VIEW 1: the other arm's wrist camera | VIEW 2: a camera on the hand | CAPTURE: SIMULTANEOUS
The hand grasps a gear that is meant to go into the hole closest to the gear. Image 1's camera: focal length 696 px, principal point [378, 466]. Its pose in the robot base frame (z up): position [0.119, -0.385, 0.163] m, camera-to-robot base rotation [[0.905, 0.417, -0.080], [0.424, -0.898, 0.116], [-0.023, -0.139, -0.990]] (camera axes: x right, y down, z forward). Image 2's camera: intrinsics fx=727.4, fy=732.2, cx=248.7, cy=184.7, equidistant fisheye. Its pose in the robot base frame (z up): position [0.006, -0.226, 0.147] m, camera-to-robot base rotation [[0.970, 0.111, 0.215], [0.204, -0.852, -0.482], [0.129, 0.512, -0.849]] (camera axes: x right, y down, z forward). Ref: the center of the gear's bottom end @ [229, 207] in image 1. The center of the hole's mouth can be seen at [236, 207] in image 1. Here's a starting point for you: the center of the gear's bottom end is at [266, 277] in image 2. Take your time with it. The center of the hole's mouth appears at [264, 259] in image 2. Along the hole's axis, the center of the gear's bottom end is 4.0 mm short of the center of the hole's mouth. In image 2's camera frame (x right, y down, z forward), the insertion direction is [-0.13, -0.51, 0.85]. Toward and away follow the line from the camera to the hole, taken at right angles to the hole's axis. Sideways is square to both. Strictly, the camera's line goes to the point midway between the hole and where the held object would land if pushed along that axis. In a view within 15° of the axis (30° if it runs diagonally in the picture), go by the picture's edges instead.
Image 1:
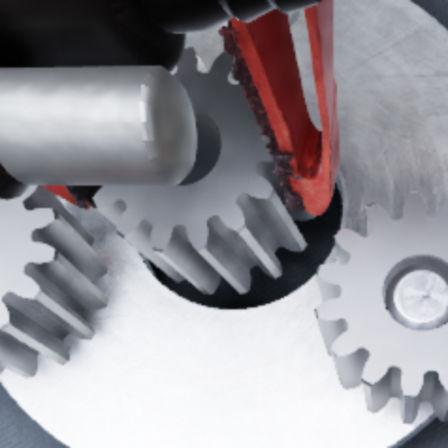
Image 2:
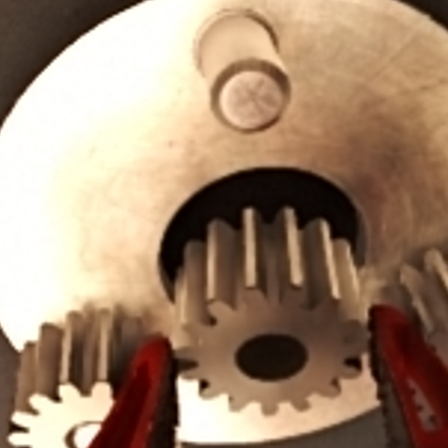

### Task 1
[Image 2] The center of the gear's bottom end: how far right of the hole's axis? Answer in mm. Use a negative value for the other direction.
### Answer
-1

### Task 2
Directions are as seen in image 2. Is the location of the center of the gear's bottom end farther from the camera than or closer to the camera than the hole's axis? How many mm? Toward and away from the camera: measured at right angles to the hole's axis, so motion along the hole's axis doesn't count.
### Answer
Farther, 2 mm

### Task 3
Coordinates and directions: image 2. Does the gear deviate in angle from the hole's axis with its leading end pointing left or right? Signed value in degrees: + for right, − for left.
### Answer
7

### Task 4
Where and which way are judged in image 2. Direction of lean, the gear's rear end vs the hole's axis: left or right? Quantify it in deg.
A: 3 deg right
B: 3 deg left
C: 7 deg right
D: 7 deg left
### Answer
D

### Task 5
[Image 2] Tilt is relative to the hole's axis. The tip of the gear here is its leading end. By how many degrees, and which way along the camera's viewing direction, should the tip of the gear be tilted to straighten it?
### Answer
3° away from the camera

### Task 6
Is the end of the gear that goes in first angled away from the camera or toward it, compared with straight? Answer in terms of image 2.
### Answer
toward
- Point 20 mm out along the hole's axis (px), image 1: [214, 159]
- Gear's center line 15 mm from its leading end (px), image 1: [204, 174]
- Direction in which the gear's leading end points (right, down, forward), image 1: [0.14, 0.09, 0.99]
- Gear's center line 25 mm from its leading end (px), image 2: [271, 356]
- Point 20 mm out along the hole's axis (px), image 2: [277, 313]
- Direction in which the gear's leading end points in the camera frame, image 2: [-0.02, -0.58, 0.82]
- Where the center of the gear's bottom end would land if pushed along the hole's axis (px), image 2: [264, 266]
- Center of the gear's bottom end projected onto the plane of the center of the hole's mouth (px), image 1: [233, 216]

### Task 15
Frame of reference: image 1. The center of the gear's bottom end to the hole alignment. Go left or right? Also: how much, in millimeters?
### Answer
Right, 1 mm
